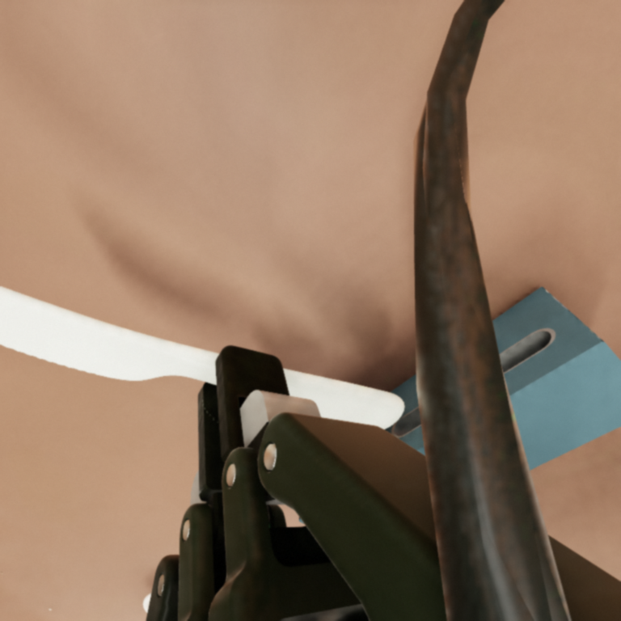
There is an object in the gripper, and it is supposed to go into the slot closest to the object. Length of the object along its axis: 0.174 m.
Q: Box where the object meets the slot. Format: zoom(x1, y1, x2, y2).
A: zoom(230, 250, 470, 490)
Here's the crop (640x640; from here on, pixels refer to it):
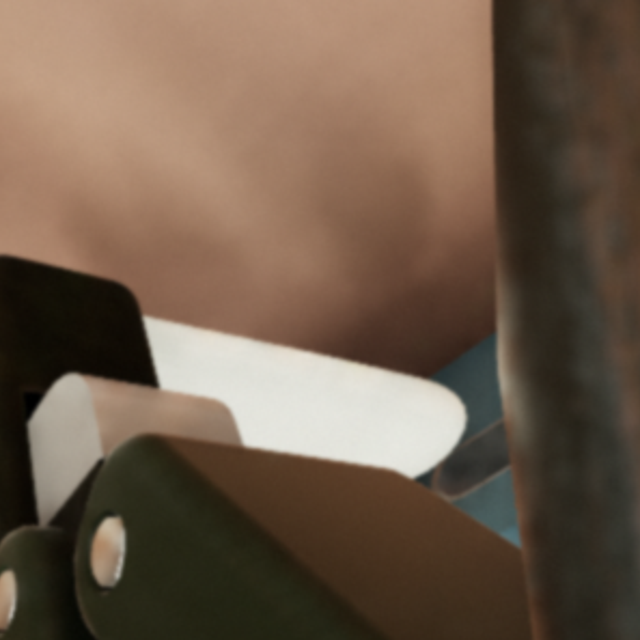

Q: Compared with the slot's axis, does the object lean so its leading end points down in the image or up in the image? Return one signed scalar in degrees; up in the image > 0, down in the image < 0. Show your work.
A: Leading end at x=443, y=448
50 mm back along its center line: x=185, y=377
If it were straight, that would be at x=217, y=280
The difference has a component of 94.6 px down in the image
At about 7.0 px/mm, that's 94.6 / 7.0 = 13.5 mm
Its back end leans asin(13.5 / 50) = 16° that way, so its leading end points up in the image
Final answer: 16

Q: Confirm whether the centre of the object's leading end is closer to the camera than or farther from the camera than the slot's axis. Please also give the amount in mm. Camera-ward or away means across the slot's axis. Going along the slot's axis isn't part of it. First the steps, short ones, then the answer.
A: Leading end at x=443, y=448, slot at x=497, y=447
Gap along the axis ≈ 8.2 mm
Pushed straight in, it lands at x=475, y=473
Its miss has a component of 3.0 px farther from the camera
Scale that way ≈ 4.26 px/mm
Offset = 3.0 / 4.26 = 0.7 mm
Final answer: farther, 0.7 mm

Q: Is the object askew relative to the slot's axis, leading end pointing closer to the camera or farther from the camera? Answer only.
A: farther
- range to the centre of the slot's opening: 17.3 cm
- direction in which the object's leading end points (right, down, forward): [0.83, 0.33, 0.45]
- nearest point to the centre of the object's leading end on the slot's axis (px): x=465, y=423
